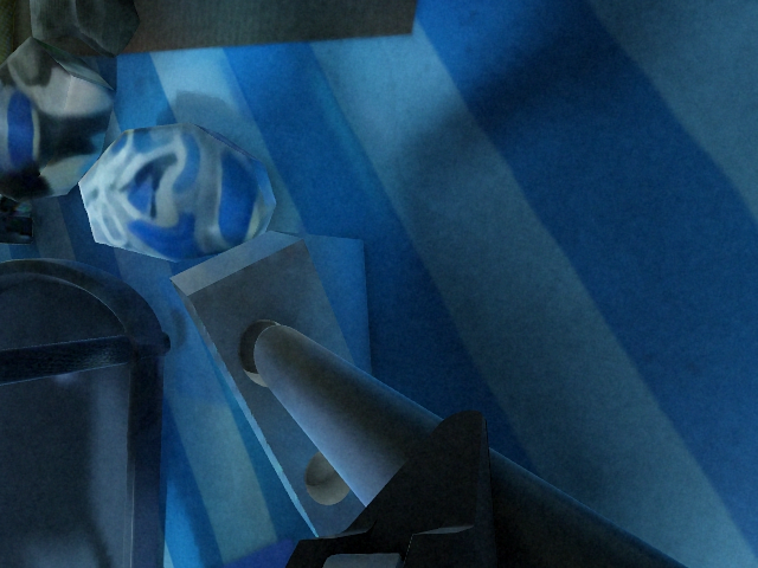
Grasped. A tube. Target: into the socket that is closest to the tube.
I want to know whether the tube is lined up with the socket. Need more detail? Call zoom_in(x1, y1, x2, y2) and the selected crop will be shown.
zoom_in(190, 268, 490, 568)
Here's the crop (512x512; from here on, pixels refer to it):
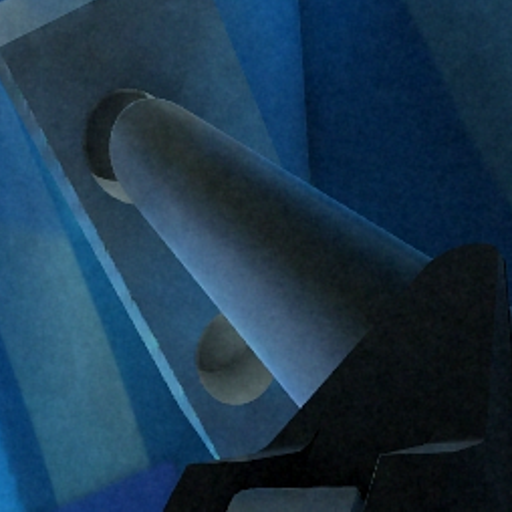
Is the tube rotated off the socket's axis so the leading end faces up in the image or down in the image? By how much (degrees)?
Down, 7 deg
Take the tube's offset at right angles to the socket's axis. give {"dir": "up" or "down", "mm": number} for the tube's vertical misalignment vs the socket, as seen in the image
{"dir": "up", "mm": 1.6}
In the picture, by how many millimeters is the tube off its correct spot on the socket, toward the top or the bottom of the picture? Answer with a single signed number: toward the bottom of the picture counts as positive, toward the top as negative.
-1.6 mm
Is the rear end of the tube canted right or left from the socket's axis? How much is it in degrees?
Left, 7 deg
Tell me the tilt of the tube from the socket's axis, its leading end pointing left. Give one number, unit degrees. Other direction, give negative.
-7
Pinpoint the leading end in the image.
(164,159)
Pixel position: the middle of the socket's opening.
(135,147)
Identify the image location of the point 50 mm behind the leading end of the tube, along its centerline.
(228,215)
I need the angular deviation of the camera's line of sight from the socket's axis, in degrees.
27 deg
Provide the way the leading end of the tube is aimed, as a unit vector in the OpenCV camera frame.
[-0.42, -0.07, 0.90]
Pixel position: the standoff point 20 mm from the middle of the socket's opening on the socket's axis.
(162,172)
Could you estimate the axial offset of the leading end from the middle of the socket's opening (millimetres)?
16.2 mm
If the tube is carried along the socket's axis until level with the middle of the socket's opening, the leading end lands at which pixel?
(141,140)
